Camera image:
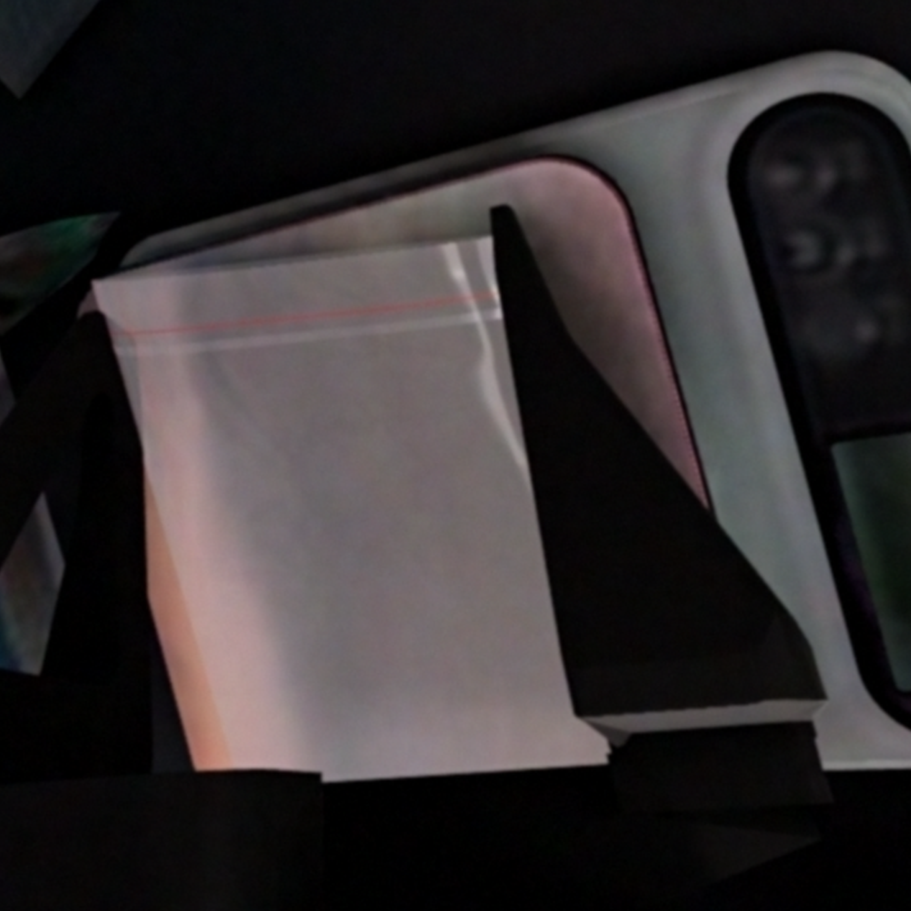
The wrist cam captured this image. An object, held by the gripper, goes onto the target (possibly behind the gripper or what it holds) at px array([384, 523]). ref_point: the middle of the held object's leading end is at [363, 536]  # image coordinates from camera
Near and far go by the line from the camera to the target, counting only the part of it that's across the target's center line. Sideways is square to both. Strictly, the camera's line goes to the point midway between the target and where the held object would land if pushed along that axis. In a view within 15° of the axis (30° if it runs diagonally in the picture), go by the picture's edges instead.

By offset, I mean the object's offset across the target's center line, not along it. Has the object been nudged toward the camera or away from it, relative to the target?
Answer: Toward it

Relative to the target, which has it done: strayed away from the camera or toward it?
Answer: toward

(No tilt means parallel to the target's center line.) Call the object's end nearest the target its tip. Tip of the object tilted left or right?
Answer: Left

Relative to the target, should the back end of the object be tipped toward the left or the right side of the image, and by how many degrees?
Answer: Toward the left side, 4 degrees

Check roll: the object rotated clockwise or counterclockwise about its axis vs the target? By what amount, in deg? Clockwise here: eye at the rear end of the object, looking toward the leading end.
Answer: clockwise, 1 degree

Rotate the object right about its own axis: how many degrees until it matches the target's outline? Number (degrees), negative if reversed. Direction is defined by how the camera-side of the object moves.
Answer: -1
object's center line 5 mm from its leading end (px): [356, 550]
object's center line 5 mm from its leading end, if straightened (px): [354, 549]
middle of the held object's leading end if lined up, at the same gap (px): [360, 562]
